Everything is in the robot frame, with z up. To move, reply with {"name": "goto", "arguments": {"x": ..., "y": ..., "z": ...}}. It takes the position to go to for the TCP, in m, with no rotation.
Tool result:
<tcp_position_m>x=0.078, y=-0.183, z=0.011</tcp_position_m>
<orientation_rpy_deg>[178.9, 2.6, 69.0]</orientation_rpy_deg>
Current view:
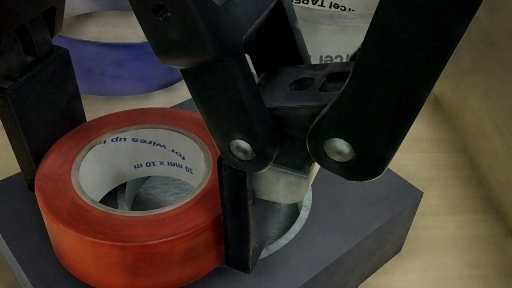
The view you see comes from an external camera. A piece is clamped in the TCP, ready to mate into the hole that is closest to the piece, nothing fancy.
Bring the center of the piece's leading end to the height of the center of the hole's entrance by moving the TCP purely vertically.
{"name": "goto", "arguments": {"x": 0.078, "y": -0.183, "z": 0.008}}

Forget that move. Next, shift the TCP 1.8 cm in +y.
{"name": "goto", "arguments": {"x": 0.078, "y": -0.165, "z": 0.011}}
